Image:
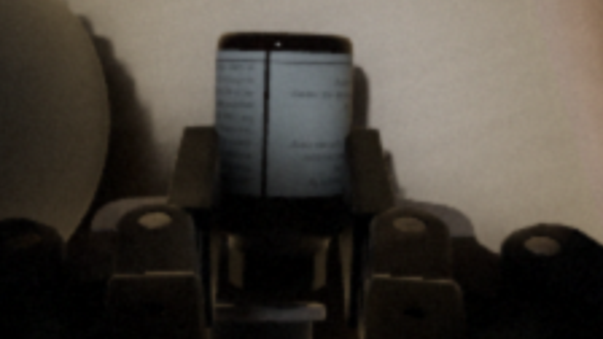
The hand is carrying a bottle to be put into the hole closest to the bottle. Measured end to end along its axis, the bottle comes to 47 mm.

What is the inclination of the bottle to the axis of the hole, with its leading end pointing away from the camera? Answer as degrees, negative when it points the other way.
11
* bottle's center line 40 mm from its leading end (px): (283, 73)
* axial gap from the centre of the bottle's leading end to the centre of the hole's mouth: 4.0 mm
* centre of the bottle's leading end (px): (277, 283)
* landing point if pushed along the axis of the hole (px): (276, 304)
